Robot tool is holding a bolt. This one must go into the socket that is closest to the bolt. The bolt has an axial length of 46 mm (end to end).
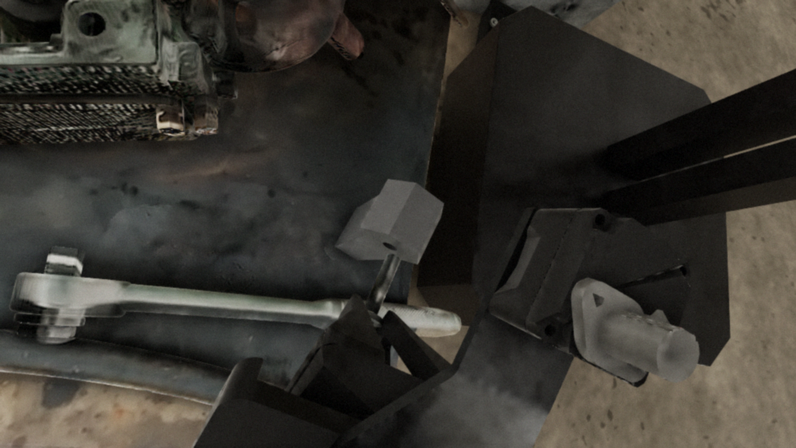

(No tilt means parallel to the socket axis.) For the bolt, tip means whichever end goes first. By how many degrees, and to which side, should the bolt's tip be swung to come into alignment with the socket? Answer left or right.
3 degrees, right
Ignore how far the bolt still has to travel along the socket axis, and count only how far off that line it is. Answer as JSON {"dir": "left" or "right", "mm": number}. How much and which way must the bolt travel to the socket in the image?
{"dir": "left", "mm": 4.6}
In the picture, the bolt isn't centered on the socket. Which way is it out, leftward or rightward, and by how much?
Rightward, 4.6 mm
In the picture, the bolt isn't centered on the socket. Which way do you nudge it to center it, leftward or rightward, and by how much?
Leftward, 4.6 mm
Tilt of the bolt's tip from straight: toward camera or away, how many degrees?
Away, 7°
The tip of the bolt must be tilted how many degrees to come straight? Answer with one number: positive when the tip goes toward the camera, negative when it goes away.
+7°
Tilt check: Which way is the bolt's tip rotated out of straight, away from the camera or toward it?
The tip is rotated 7° away from the camera.
